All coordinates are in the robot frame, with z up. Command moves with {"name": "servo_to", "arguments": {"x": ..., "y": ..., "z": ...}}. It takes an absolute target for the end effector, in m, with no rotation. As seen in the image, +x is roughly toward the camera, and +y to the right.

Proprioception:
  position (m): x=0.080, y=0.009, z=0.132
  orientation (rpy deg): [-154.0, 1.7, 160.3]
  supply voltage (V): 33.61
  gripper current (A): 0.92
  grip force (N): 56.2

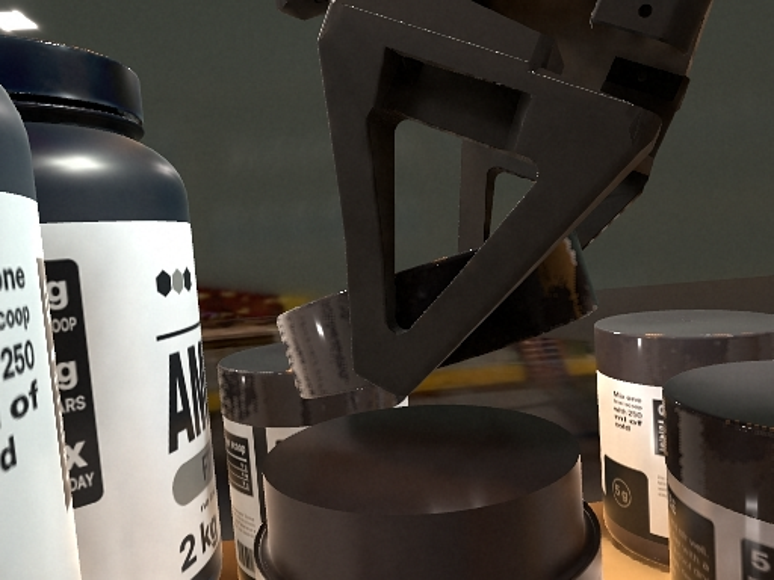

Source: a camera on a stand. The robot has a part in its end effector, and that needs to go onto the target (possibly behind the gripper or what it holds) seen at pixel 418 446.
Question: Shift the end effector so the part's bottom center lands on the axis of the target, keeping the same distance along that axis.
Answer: {"name": "servo_to", "arguments": {"x": 0.103, "y": -0.001, "z": 0.132}}
